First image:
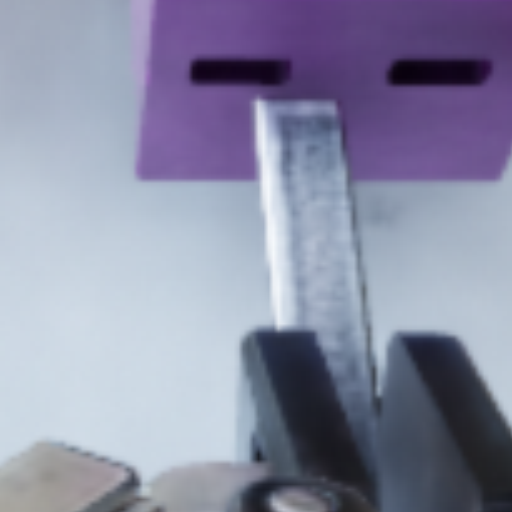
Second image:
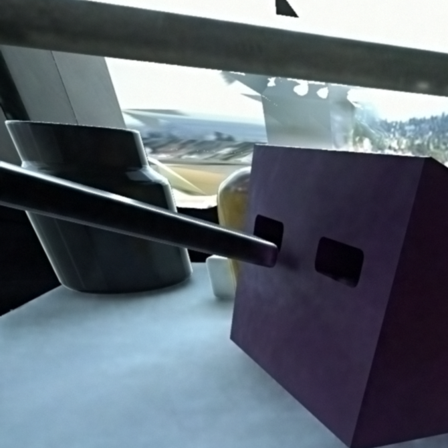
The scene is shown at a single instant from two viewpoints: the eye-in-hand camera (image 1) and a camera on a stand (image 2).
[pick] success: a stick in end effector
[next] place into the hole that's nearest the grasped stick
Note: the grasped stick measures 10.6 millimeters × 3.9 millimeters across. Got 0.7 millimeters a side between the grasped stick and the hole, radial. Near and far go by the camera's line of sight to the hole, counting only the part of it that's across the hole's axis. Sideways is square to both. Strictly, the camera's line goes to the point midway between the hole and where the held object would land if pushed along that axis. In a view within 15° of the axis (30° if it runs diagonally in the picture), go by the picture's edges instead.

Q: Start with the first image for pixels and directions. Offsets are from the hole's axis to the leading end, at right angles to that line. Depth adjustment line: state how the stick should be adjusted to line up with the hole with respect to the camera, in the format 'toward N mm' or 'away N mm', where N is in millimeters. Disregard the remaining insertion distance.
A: toward 3.8 mm
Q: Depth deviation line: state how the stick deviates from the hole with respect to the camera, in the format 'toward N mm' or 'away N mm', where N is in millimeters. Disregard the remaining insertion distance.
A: away 3.8 mm
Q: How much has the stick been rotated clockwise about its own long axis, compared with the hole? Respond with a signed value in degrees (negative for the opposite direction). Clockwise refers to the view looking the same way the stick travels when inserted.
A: 0
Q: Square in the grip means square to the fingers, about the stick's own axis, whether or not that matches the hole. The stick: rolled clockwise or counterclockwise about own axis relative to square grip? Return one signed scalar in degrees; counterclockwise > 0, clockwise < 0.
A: +1
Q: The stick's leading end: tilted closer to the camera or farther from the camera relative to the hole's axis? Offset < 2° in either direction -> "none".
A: none
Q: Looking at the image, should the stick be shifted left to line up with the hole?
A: Yes
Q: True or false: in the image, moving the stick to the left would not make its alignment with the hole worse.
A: True
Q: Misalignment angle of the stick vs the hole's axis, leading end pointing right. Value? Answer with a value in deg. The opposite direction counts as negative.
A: 0
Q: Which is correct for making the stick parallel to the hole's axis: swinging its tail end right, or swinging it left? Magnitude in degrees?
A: 0°
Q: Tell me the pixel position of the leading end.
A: [296, 104]
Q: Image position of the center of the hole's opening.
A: [240, 71]
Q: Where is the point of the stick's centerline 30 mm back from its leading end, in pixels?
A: [319, 321]
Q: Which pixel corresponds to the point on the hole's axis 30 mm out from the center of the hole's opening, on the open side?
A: [256, 289]
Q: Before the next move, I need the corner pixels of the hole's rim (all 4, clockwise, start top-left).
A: [191, 58], [293, 58], [287, 84], [188, 84]
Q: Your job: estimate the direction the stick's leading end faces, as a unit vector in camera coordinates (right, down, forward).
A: [0.01, -0.82, 0.57]
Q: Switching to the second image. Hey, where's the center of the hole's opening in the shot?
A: [267, 233]
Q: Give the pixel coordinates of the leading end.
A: [265, 251]
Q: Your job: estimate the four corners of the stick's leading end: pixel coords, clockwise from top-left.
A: [254, 234], [281, 246], [277, 270], [251, 257]
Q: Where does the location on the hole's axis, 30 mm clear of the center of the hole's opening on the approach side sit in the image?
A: [30, 167]
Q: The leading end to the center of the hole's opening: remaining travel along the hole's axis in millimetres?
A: 2.9 mm
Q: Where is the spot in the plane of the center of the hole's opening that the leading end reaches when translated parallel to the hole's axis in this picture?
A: [282, 255]
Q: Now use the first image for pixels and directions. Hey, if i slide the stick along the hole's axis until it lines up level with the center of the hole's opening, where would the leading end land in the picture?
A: [294, 84]
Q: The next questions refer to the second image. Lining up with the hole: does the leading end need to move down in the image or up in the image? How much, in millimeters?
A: Up, 3.2 mm
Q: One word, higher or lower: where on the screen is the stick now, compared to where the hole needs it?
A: lower
